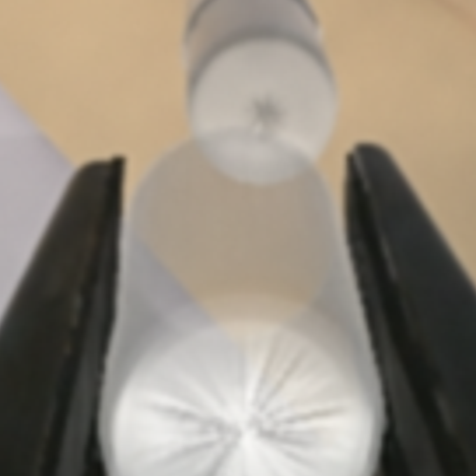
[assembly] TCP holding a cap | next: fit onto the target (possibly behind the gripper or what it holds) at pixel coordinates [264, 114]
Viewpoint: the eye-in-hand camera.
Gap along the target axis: 23.8 mm
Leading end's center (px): (232, 235)
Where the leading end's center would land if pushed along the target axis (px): (224, 135)
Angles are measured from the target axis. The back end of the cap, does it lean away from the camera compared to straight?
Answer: Yes
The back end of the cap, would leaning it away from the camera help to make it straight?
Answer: No
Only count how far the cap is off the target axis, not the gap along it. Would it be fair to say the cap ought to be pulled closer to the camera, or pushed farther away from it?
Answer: pulled
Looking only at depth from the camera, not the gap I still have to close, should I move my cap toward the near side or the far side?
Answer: Toward the near side.
